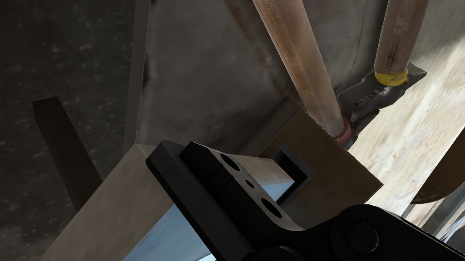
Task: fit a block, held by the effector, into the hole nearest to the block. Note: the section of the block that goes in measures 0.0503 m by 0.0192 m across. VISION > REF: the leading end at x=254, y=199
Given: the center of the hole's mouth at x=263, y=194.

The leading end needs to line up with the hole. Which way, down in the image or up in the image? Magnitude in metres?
Up, 0.0023 m

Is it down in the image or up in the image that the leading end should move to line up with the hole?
Up

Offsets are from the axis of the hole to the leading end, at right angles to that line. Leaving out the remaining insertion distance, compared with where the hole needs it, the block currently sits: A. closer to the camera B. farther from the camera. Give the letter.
B

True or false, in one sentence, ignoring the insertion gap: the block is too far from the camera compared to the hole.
True, it is too far from the camera.

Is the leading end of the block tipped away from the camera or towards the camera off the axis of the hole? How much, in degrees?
0°

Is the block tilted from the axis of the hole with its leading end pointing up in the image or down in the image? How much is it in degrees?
0°
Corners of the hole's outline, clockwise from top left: x=280, y=150, x=307, y=176, x=246, y=238, x=222, y=210
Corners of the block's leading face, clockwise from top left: x=272, y=158, x=295, y=181, x=238, y=240, x=217, y=217
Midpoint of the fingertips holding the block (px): x=118, y=237
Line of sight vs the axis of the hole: 16°
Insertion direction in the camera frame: [0.34, 0.10, 0.94]
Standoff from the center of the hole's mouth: 0.0080 m
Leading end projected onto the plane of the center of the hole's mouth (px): x=258, y=199
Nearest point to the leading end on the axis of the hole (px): x=260, y=195
